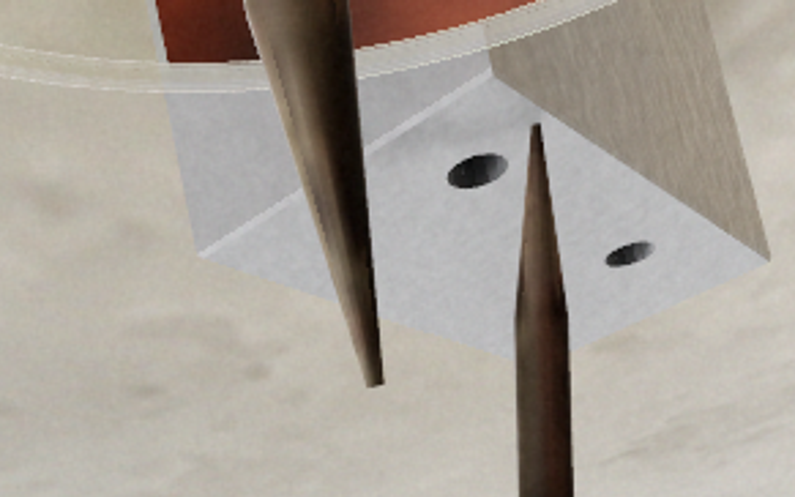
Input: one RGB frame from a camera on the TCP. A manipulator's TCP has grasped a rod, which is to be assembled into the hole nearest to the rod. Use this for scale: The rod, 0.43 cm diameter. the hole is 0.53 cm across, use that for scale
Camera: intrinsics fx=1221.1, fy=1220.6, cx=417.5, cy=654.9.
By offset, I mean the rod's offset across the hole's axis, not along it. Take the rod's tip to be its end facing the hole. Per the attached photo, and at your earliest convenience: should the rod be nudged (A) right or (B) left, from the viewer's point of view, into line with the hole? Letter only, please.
B

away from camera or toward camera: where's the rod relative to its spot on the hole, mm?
toward camera, 5 mm

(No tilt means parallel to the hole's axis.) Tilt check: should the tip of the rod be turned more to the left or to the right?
left

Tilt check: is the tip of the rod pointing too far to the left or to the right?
right

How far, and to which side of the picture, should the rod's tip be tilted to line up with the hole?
11.4° to the left
